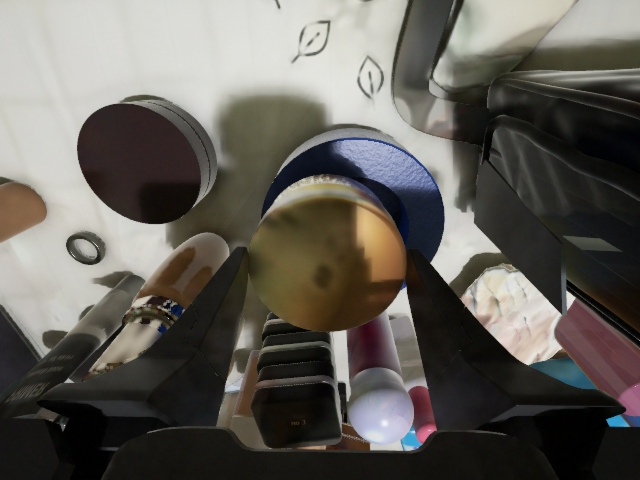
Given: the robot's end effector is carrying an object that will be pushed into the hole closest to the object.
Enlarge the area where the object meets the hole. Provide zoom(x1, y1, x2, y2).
zoom(180, 20, 470, 310)
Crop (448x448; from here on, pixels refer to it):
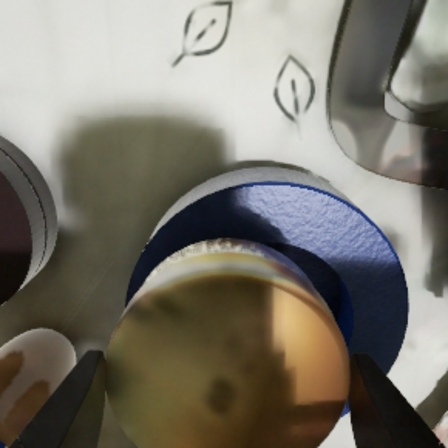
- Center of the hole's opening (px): (265,327)
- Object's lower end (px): (227,332)
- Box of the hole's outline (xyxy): [177, 242, 353, 400]
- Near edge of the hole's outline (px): (261,242)
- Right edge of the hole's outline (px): (353,322)
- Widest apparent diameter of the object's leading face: 191 px
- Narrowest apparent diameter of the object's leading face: 174 px
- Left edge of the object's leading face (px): (133,338)
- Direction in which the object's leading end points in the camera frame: [0.02, -0.43, 0.90]
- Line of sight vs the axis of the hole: 26°
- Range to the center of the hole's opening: 20.2 cm
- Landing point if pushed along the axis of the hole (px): (227,304)
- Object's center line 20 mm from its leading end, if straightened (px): (226,359)
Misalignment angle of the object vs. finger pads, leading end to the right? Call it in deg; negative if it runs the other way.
1
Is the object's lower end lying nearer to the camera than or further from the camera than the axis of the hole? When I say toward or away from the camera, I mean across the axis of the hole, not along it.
Nearer
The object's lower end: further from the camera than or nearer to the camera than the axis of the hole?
Nearer
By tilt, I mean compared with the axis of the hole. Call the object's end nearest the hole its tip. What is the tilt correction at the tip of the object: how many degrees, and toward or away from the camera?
2° toward the camera
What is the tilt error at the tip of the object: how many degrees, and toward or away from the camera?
2° away from the camera
